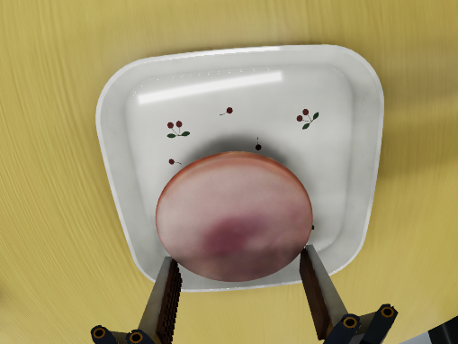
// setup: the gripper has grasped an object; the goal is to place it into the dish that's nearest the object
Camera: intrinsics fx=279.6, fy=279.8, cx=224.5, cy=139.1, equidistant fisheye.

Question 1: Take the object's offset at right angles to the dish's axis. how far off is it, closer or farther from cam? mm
farther, 14.2 mm
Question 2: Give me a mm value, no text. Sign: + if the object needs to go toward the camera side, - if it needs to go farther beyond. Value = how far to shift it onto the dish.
14.2
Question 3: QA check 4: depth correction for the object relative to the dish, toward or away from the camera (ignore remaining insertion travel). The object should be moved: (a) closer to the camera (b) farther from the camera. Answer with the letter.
a
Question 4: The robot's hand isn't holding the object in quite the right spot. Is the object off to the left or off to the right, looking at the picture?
It's off to the left.
